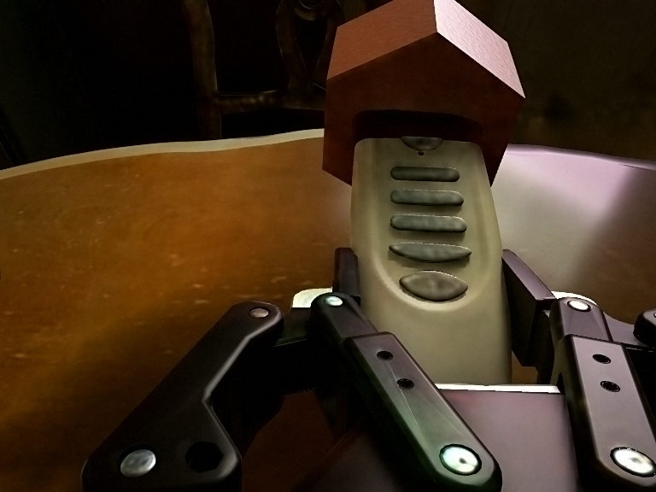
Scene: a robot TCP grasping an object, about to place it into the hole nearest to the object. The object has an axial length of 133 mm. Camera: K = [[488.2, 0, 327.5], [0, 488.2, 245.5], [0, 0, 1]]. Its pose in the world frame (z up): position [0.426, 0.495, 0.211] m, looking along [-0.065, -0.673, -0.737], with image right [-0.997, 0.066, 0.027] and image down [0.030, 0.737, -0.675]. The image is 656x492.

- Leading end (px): (415, 154)
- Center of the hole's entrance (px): (415, 137)
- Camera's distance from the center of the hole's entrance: 20.5 cm
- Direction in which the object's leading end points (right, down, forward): [0.03, -0.86, 0.51]
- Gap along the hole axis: 10 mm
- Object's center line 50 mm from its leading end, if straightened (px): (418, 248)
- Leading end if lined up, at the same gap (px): (415, 152)
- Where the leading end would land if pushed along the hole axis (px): (414, 139)
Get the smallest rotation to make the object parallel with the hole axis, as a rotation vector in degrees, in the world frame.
[11, -2, -4]
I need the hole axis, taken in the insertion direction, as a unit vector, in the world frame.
[-0.17, -0.99, 0.00]
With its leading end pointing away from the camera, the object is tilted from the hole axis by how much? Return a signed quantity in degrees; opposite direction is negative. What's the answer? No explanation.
-12
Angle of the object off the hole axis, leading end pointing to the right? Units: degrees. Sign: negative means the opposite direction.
-2
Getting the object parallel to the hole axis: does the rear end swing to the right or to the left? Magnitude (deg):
Left, 2 degrees
